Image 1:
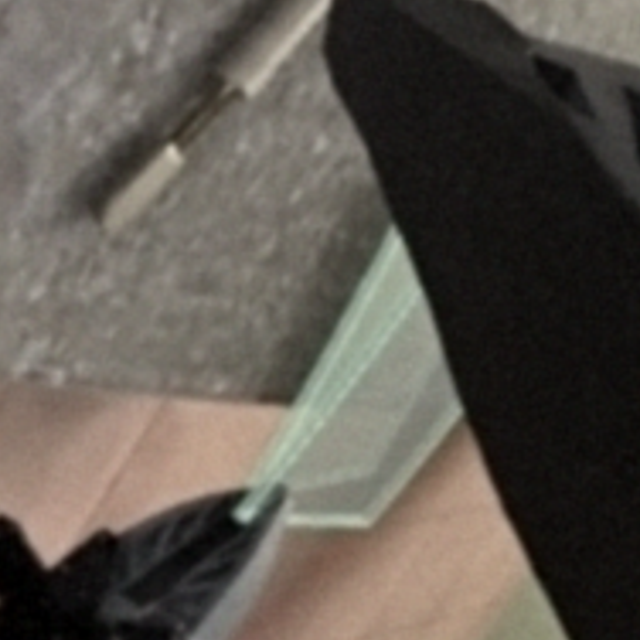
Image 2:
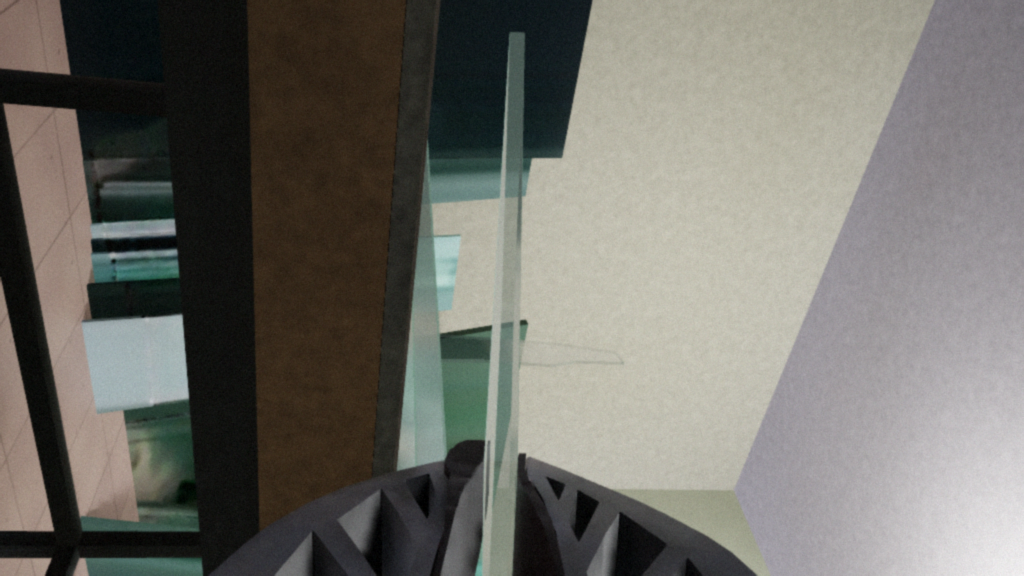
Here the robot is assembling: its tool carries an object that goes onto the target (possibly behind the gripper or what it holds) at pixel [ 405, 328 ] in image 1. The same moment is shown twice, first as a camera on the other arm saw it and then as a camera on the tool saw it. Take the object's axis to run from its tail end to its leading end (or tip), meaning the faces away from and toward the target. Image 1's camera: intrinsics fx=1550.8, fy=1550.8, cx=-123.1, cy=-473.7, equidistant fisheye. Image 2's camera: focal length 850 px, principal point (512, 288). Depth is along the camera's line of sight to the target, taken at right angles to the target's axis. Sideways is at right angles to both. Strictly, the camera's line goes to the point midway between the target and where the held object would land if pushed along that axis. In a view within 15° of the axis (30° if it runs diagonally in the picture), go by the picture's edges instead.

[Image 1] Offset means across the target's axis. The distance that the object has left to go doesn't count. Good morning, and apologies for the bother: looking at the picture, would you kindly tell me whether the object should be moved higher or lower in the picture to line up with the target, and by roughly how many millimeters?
Higher, by 10.4 mm
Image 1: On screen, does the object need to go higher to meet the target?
Yes
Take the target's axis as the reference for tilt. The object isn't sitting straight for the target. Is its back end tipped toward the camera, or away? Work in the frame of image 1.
Toward
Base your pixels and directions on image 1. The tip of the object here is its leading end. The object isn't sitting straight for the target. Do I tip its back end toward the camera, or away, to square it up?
Away
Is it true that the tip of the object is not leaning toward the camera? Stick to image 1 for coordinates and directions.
Yes
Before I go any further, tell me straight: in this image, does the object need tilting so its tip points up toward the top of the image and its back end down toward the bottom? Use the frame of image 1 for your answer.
No
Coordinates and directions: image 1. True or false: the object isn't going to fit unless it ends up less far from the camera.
False
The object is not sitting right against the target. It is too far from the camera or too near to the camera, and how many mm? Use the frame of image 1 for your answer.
Too near to the camera, by 5.4 mm.
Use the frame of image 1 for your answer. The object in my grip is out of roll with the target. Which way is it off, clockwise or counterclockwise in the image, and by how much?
Clockwise, by 3°.
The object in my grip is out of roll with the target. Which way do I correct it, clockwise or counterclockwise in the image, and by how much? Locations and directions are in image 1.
Counterclockwise, by 3°.
